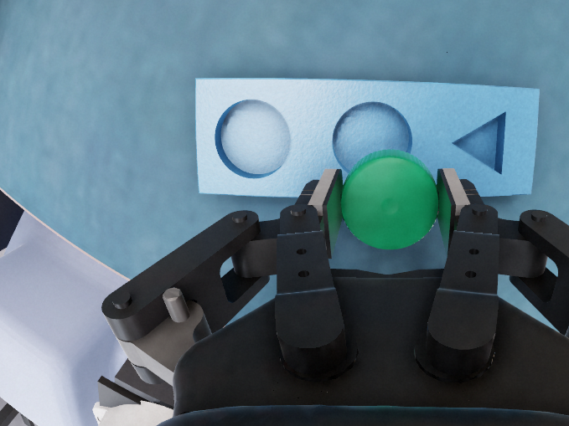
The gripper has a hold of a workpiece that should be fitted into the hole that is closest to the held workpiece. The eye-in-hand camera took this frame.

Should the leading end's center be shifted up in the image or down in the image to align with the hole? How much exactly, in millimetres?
up, 19 mm
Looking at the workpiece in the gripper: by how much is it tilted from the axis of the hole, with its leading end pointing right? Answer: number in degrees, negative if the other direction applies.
7.5
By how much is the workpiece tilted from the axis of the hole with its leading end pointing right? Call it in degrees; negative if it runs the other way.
7.5
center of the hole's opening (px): (372, 142)
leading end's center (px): (389, 194)
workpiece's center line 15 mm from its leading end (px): (389, 204)
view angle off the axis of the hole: 9.5°
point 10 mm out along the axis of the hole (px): (374, 144)
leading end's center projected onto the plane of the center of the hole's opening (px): (382, 177)
